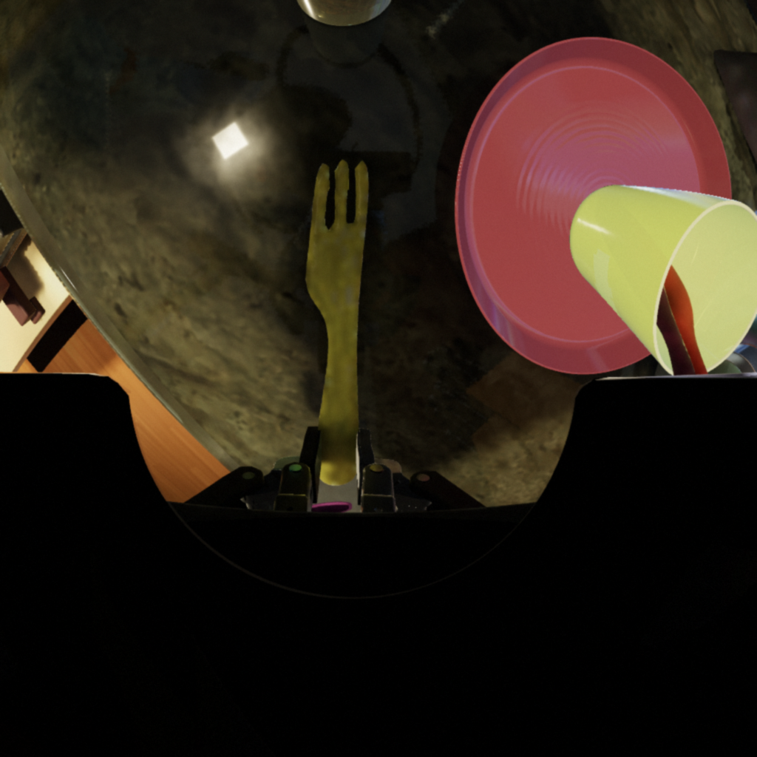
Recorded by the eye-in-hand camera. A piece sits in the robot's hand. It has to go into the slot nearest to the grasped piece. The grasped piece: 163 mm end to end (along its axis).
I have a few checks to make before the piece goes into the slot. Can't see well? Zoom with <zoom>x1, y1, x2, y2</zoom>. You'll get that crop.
<zoom>250, 340, 450, 540</zoom>
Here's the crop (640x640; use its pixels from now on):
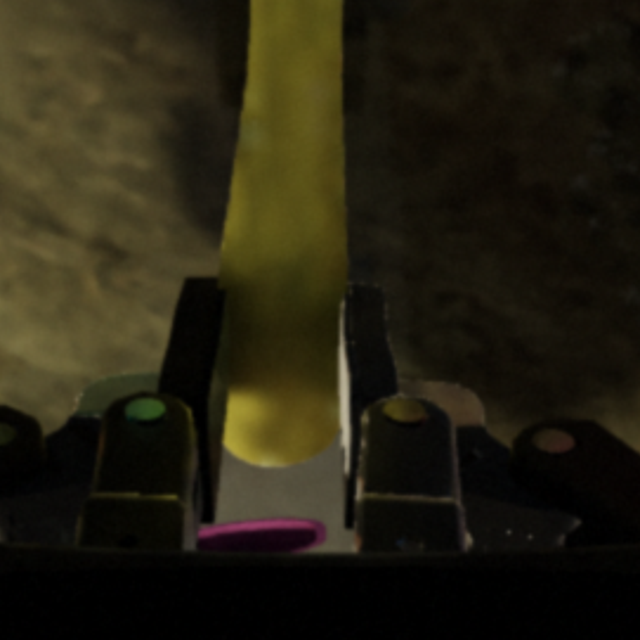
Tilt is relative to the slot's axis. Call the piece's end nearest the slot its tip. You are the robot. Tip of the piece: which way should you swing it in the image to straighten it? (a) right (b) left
a
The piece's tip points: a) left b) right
a
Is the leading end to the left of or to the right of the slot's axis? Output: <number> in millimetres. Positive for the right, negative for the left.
9
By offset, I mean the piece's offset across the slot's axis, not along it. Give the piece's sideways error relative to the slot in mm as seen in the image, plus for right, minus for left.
+9 mm
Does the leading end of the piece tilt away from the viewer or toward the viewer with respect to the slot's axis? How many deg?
Toward, 4°
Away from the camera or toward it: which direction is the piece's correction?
Away from the camera.
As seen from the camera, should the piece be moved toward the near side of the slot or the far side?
far
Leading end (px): [279, 463]
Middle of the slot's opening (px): [247, 540]
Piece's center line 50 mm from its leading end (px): [274, 230]
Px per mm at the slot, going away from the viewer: 4.0
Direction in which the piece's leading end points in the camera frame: [-0.05, 0.87, 0.49]
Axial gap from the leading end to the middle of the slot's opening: 29 mm
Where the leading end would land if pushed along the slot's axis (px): [298, 557]
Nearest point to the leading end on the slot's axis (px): [223, 446]
